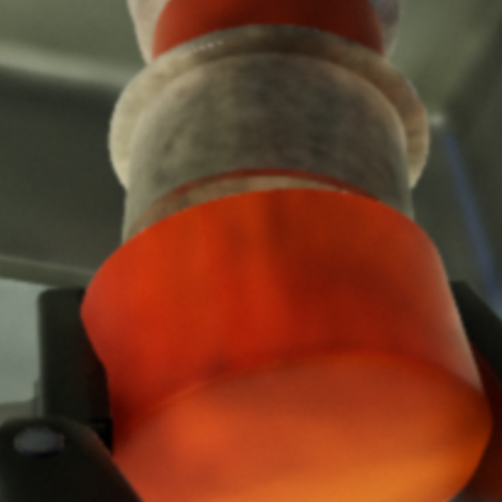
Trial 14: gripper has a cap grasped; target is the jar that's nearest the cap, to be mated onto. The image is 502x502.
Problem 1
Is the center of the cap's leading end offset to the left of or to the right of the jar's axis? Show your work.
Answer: Leading end at (259, 306), jar at (266, 269)
Gap along the axis ≈ 13.0 mm
Pushed straight on, it lands at (258, 224)
Its miss has a component of 7.5 px left
Scale that way ≈ 7.83 px/mm
Offset = 7.5 / 7.83 = 1.0 mm
=> Left

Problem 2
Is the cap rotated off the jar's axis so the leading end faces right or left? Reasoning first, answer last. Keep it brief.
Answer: Leading end at (259, 306)
20 mm back along its center line: (289, 452)
If it were straight, that would be at (261, 450)
The difference has a component of 28.4 px right
At about 9.2 px/mm, that's 28.4 / 9.2 = 3.1 mm
Its tail end leans asin(3.1 / 20) = 9° that way, so its leading end points left
=> Left

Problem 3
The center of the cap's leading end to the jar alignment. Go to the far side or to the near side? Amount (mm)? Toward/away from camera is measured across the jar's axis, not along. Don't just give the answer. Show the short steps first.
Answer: Leading end at (259, 306), jar at (266, 269)
Gap along the axis ≈ 13.0 mm
Pushed straight on, it lands at (258, 224)
Its miss has a component of 44.5 px to the near side
Scale that way ≈ 5.01 px/mm
Offset = 44.5 / 5.01 = 8.9 mm
=> 8.9 mm to the far side

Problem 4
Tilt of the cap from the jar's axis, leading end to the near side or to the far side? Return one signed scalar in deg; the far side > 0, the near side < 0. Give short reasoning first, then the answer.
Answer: If it were straight, the cap would be seen about 52° from end-on
It's seen about 55° from end-on
Its tail end leans 55 - 52 = 3° to the far side, so its leading end points to the near side
=> -3

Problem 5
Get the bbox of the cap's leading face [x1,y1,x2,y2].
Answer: [79, 186, 441, 404]
